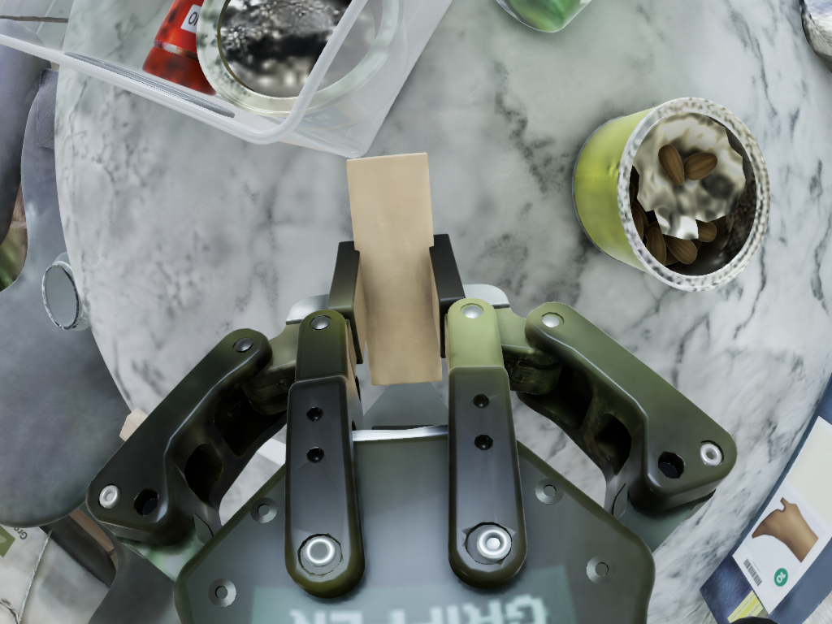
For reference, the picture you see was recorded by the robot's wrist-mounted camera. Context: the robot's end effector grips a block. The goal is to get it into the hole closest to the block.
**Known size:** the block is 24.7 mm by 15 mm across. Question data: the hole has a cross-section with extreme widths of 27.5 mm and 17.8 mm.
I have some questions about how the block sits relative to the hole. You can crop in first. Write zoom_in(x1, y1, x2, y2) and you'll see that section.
zoom_in(190, 140, 570, 520)
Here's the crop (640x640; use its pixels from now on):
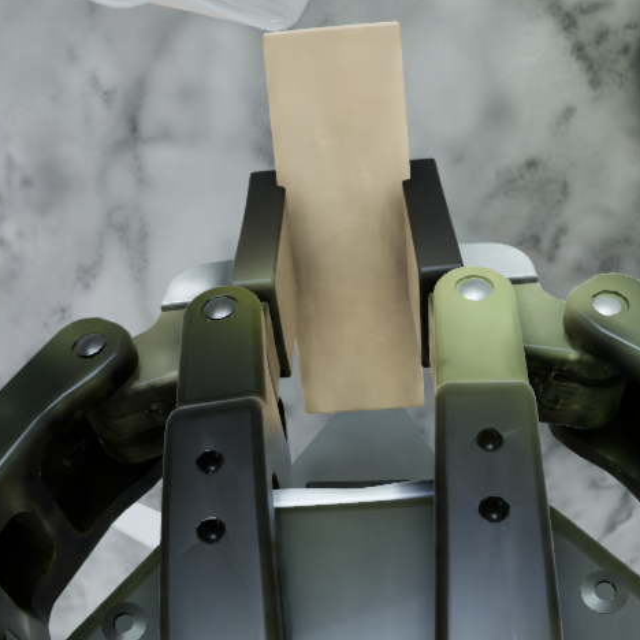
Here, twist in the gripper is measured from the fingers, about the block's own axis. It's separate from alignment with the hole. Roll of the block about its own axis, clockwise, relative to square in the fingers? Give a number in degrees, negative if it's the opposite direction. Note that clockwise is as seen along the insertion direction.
+1
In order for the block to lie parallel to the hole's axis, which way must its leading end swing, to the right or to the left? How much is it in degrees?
1 degree left
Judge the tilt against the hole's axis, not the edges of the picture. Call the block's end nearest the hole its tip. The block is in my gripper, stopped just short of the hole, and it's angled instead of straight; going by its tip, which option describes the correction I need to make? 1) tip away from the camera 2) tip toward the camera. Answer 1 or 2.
2
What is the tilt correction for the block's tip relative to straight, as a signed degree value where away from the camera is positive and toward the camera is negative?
-3°
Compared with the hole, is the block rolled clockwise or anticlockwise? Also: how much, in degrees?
3 degrees anticlockwise
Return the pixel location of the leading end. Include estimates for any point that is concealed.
(365, 395)
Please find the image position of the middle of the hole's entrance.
(360, 500)
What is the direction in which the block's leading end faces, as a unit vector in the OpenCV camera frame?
[0.07, 0.94, 0.33]
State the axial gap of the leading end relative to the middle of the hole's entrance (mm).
27.0
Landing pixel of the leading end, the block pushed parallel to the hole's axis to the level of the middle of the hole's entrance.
(372, 500)
